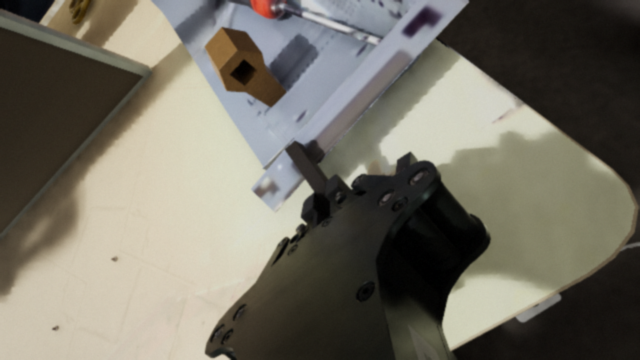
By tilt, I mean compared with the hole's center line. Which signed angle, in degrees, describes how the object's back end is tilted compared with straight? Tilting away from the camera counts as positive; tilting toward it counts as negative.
+9°
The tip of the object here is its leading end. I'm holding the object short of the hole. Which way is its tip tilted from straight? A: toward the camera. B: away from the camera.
A
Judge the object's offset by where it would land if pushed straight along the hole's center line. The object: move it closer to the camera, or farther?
Closer
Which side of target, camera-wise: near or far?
Far.
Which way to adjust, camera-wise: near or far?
Near.
